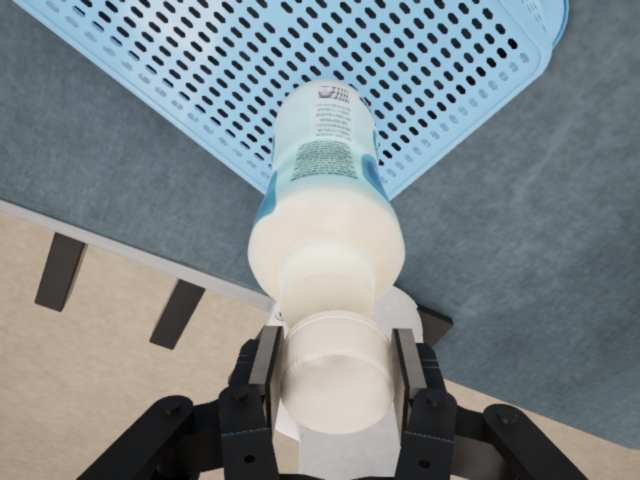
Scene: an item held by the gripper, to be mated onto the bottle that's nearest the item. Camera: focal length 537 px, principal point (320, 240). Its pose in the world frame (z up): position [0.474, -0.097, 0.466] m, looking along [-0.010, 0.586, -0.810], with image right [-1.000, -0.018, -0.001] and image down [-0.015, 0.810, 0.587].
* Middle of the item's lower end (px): (336, 353)
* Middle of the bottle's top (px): (327, 309)
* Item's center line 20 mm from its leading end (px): (337, 394)
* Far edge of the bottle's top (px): (328, 342)
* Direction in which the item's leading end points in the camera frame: [0.02, -0.51, 0.86]
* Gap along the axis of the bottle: 9.5 mm
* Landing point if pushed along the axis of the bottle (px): (336, 334)
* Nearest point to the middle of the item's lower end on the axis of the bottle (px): (327, 327)
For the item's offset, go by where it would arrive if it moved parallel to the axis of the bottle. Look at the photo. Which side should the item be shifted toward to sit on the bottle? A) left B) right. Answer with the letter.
A
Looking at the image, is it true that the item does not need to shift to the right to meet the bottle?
Yes
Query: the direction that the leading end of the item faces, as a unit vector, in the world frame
[-0.02, 0.10, -1.00]
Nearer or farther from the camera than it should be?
farther
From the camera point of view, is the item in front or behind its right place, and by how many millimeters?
Behind, 13.2 mm
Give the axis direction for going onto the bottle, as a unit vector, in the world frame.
[0.00, 0.00, -1.00]
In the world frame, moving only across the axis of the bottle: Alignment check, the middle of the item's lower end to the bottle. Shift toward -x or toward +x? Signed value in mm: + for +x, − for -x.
+3.8
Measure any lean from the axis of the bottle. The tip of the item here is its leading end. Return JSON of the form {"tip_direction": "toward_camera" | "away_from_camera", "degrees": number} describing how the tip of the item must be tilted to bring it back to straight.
{"tip_direction": "toward_camera", "degrees": 6}
